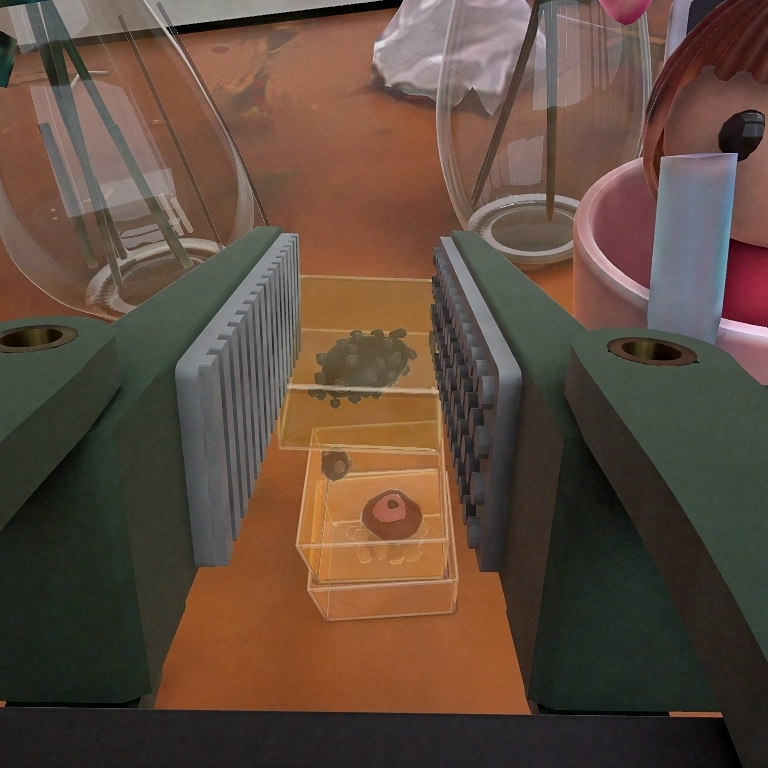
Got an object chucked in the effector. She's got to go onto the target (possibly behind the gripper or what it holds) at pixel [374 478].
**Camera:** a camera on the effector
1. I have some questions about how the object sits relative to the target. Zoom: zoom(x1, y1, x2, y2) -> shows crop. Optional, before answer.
zoom(150, 290, 540, 680)
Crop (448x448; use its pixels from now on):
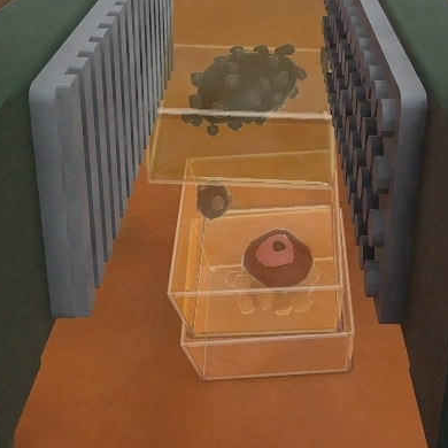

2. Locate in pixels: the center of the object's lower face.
(245, 112)

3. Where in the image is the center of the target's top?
(257, 216)

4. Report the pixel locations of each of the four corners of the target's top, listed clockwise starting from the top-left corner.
(184, 156), (336, 147), (345, 288), (164, 296)

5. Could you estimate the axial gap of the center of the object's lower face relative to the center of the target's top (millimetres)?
19.2 mm

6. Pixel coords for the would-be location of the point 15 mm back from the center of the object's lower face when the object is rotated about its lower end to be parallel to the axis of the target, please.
(233, 41)

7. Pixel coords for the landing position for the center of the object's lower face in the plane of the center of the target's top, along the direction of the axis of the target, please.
(258, 187)

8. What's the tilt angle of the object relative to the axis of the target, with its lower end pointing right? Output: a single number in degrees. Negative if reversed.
-6

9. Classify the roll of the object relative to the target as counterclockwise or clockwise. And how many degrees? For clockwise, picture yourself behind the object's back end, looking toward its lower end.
Clockwise, 1°

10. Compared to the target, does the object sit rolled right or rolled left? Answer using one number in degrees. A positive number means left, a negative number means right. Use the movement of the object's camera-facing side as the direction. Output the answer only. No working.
+1

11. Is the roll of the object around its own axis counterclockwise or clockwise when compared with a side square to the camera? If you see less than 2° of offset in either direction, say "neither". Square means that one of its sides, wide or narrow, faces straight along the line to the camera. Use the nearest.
Clockwise

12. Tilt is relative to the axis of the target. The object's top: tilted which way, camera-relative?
Toward the camera.

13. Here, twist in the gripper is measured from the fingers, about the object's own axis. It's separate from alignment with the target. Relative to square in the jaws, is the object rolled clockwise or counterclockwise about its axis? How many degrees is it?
Clockwise, 1°

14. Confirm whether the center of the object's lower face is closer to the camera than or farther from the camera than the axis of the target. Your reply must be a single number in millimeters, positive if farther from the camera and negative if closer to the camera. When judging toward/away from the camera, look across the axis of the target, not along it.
+6.7

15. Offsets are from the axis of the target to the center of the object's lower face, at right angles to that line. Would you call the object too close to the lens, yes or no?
No
